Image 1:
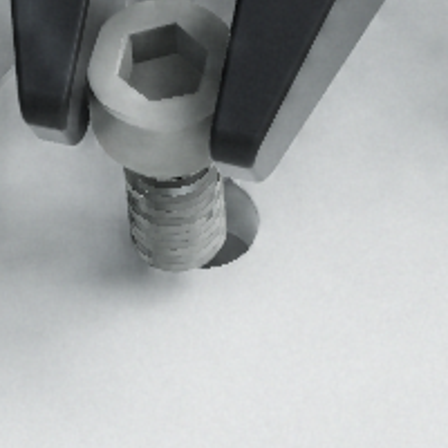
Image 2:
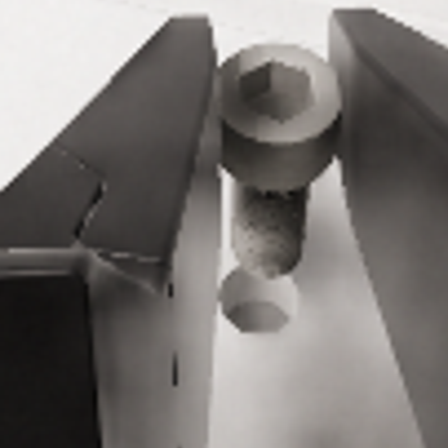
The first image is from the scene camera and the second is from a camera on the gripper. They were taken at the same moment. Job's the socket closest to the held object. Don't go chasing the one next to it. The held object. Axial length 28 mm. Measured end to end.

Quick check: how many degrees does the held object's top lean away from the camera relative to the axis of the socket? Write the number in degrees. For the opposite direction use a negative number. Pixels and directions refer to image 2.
+1

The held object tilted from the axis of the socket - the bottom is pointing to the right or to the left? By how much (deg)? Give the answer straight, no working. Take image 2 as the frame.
Left, 1°

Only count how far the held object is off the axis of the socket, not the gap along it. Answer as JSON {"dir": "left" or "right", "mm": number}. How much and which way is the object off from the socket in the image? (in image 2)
{"dir": "right", "mm": 0.8}

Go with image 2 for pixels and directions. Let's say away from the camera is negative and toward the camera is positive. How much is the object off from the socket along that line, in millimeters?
-4.1 mm

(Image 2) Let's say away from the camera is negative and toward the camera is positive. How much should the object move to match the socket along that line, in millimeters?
+4.1 mm

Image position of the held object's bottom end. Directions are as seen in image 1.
(178, 233)

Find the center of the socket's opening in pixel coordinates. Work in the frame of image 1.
(205, 221)

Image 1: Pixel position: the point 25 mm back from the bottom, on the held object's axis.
(164, 82)

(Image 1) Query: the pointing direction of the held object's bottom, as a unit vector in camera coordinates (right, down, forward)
[0.07, 0.57, 0.82]

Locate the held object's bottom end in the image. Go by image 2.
(266, 246)

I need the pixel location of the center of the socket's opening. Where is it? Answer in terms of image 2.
(258, 296)

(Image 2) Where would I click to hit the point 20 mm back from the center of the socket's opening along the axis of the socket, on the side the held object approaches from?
(260, 199)

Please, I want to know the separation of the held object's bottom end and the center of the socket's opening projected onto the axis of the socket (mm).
4.1 mm

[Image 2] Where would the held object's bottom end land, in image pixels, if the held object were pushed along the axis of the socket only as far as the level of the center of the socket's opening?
(266, 265)

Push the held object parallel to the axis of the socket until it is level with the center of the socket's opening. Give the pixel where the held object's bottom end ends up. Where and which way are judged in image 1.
(179, 257)
